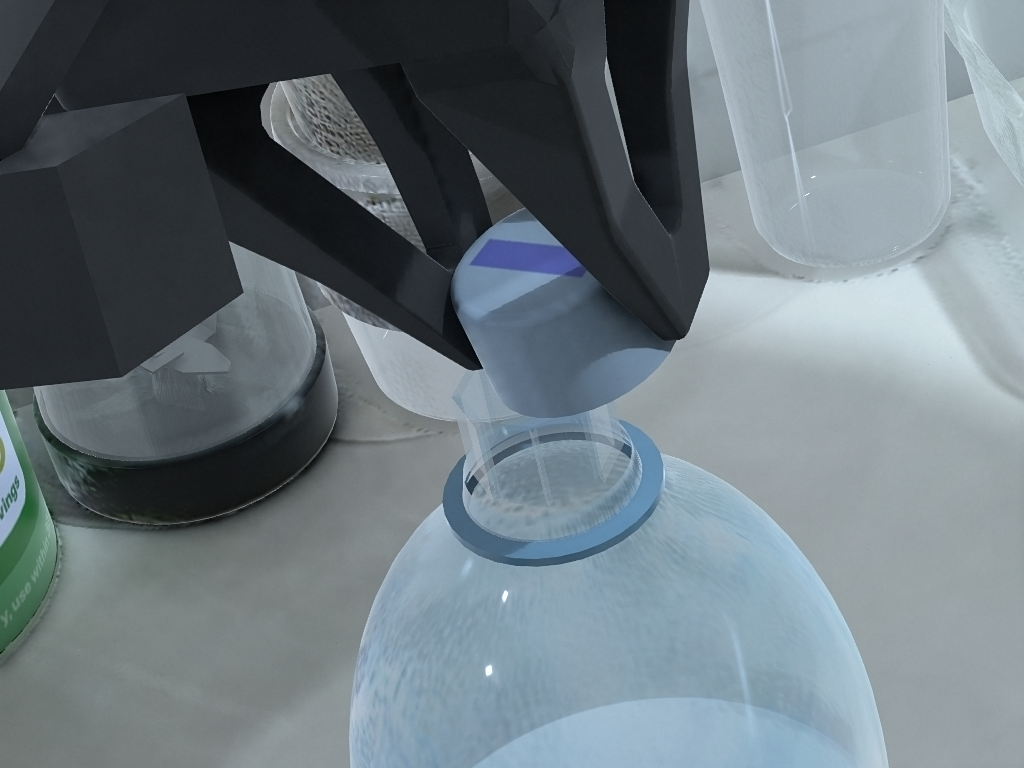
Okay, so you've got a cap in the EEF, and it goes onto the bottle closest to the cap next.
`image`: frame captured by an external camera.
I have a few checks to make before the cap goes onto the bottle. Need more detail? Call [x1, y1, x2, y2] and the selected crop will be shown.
[310, 50, 770, 510]
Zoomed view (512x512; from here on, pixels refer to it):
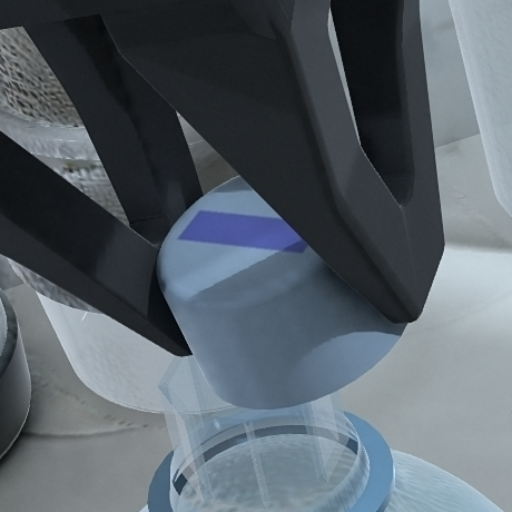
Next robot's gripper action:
Swing the cap's rear end 12° to the right, pivoting on its leading end. Shift the cap 8.9 mm to the left and 3.8 mm further from the camera. Then slide it straight on.
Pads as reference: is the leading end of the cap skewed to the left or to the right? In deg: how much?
0°
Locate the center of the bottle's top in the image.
(244, 371)
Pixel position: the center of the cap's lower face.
(307, 331)
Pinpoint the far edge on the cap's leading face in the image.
(293, 268)
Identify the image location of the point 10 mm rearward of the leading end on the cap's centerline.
(277, 272)
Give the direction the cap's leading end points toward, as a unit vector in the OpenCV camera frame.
[0.38, 0.72, 0.57]
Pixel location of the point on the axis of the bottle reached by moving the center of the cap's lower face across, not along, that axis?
(234, 328)
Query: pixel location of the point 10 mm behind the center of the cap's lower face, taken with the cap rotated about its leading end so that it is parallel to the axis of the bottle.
(294, 268)
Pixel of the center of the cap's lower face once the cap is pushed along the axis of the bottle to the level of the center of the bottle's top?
(316, 374)
